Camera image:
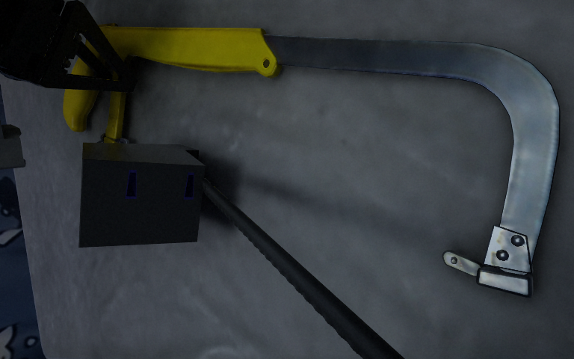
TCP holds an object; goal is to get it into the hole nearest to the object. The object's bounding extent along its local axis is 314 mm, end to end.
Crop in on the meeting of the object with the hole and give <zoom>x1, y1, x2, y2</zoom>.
<zoom>160, 130, 260, 230</zoom>
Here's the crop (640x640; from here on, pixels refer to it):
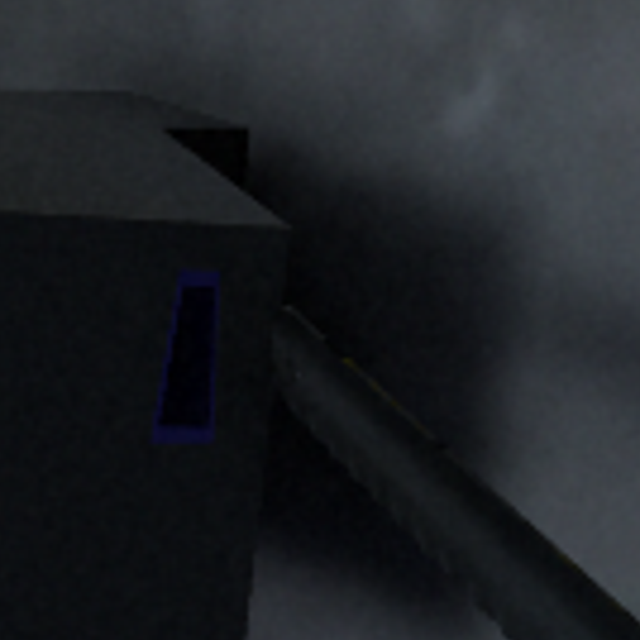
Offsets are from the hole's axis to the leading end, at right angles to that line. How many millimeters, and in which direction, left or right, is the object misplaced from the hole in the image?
7.2 mm, right
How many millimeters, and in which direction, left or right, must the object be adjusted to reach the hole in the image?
7.2 mm, left
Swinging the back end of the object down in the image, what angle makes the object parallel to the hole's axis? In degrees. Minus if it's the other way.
-1
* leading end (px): (276, 344)
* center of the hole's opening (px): (195, 357)
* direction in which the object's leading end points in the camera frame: [-0.46, -0.25, 0.85]
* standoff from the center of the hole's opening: 3.3 mm
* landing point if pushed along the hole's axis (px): (267, 336)
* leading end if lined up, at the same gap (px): (204, 366)
